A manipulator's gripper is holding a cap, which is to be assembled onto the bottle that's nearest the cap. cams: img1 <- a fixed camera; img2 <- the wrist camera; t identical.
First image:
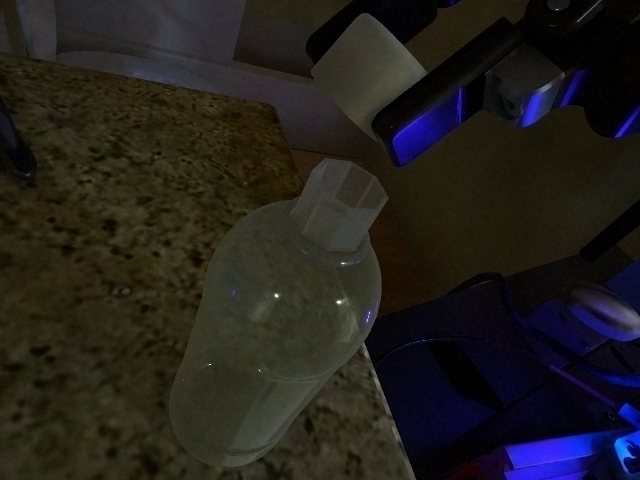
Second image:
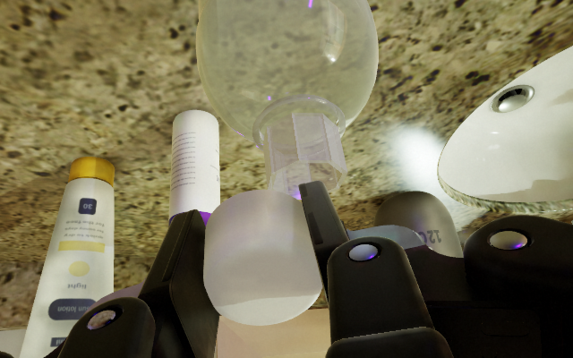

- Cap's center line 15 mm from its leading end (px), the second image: (263, 276)
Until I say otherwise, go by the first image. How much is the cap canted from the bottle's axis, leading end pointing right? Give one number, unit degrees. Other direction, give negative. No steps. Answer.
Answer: -17
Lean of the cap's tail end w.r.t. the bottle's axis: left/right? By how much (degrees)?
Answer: Right, 17 degrees
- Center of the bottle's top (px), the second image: (307, 181)
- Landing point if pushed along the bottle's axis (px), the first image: (329, 151)
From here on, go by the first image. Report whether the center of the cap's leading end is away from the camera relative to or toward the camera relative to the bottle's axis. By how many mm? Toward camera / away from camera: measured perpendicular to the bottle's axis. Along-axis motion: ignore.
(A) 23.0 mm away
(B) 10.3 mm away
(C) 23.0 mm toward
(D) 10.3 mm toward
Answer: B
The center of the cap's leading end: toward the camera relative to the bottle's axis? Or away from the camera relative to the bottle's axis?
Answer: Away
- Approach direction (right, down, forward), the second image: [-0.12, -0.85, 0.51]
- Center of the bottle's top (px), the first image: (351, 184)
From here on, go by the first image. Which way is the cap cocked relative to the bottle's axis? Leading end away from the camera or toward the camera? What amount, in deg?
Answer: Toward, 18 degrees
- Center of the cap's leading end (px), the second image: (260, 232)
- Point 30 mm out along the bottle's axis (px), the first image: (407, 84)
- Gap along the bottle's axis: 14.1 mm
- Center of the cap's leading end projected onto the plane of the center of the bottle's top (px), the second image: (255, 185)
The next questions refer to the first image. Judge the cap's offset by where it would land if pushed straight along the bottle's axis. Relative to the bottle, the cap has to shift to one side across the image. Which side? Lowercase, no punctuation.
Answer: right
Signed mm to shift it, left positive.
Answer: -9.9 mm
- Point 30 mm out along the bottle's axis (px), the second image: (324, 287)
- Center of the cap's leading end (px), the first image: (349, 108)
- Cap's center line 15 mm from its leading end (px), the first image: (390, 63)
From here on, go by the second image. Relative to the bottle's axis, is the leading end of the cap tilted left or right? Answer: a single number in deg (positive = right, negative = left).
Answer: -1
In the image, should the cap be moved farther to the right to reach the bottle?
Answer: Yes
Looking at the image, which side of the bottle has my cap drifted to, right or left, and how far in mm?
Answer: Left, 14.2 mm
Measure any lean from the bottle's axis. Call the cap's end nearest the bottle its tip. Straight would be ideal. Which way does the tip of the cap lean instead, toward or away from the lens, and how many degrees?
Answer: Away from the lens, 24°
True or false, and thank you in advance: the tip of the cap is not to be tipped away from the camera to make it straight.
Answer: True
